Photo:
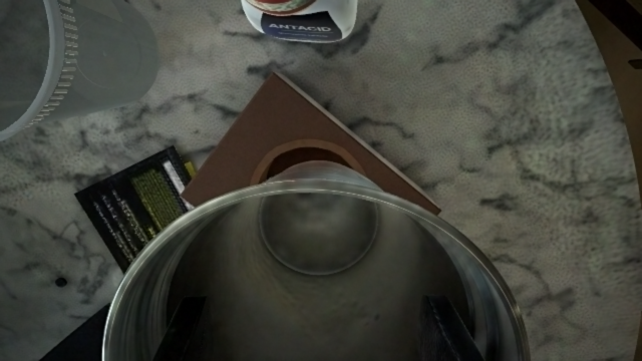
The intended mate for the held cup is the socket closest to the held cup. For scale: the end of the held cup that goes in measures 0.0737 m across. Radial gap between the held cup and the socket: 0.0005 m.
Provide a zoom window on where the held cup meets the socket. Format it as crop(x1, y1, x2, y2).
crop(90, 1, 450, 361)
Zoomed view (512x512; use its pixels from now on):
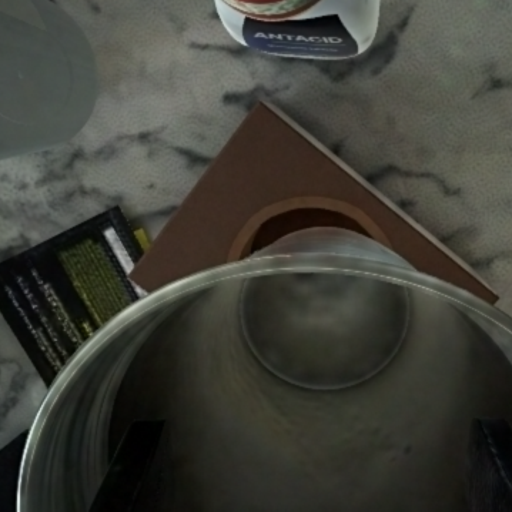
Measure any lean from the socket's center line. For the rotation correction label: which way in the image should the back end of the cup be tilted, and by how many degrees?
Left, 2°
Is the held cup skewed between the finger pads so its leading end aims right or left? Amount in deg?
right, 3°
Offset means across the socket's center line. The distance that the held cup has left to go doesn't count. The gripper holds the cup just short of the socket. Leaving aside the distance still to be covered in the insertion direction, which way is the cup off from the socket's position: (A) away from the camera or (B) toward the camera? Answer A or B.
B
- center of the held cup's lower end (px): (326,307)
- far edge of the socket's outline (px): (300,353)
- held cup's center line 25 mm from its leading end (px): (326,331)
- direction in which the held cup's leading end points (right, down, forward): [0.00, -0.22, 0.97]
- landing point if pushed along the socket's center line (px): (330,270)
